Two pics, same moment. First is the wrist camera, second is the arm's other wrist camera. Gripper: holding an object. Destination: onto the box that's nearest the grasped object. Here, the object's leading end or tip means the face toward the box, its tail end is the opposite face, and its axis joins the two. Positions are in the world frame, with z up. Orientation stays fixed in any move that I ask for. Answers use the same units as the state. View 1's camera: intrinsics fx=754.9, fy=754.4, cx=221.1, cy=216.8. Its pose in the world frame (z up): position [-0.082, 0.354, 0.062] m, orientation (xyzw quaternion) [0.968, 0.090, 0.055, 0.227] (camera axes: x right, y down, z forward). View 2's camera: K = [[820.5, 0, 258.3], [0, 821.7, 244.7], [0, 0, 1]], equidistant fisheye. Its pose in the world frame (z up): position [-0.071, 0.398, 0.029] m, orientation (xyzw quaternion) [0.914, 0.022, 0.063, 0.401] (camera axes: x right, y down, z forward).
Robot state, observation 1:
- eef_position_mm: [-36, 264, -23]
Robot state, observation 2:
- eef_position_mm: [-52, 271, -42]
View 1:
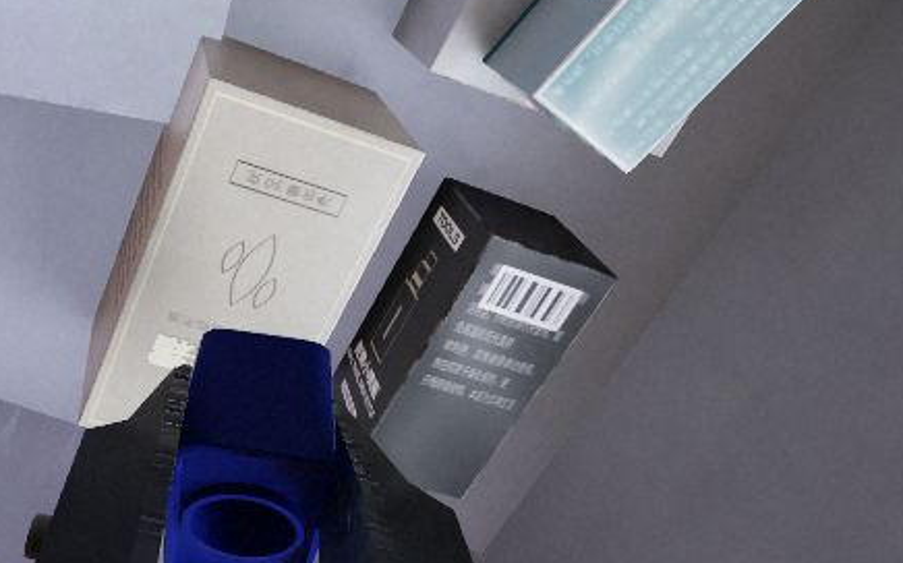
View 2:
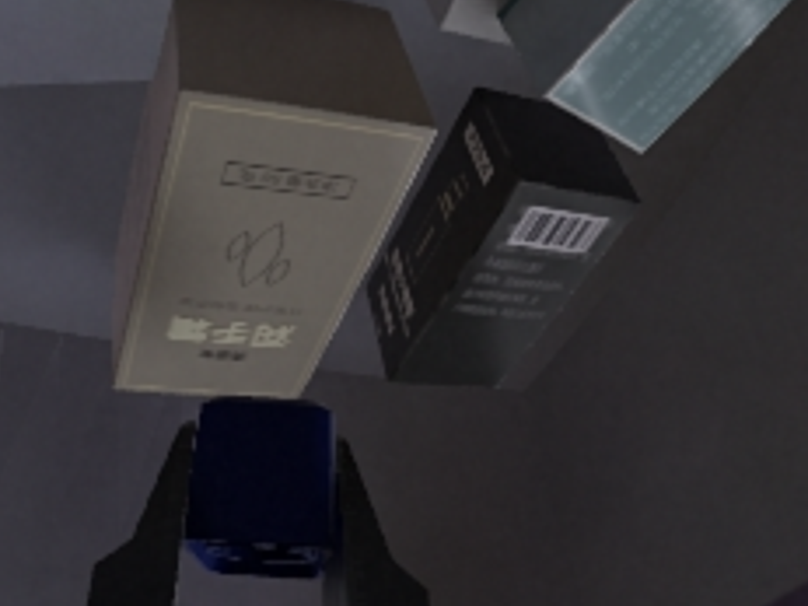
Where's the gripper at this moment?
[-52, 271, -42]
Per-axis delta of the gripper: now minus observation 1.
[-16, 7, -19]
